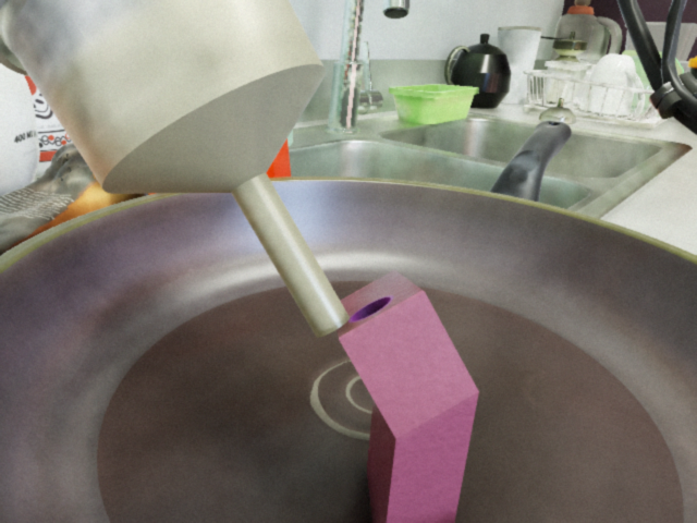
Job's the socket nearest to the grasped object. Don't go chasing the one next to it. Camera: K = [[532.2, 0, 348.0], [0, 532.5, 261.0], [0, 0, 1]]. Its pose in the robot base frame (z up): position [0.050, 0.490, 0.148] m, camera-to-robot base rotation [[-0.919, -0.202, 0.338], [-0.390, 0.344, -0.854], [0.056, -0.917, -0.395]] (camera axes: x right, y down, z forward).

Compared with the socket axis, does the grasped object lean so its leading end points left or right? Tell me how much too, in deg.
0°

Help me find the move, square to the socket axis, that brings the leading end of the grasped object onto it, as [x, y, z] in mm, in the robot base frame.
[-7.9, -5.0, 5.6]

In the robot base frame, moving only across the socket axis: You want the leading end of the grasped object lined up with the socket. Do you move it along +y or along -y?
-y

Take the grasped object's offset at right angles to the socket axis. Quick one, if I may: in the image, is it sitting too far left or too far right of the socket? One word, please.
left

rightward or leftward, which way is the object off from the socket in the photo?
leftward

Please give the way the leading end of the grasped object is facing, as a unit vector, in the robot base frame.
[-0.59, 0.00, -0.81]

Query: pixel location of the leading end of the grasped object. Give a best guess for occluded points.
(332, 326)

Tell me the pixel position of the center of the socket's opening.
(370, 308)

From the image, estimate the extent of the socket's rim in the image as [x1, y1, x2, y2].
[351, 297, 390, 321]

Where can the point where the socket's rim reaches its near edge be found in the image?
(374, 313)

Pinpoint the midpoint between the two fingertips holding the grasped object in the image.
(112, 47)

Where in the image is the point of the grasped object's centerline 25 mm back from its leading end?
(284, 243)

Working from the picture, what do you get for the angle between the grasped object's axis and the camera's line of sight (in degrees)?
78

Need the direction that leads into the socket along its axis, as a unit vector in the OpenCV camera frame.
[0.48, 0.87, 0.13]

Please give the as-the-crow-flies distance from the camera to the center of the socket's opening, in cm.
13.8 cm

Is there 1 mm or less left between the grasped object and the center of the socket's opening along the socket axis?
yes

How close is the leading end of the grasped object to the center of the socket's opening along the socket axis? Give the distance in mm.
1 mm

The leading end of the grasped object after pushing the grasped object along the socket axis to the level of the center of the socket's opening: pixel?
(334, 328)

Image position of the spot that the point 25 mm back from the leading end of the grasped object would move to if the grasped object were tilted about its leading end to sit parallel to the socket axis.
(284, 243)
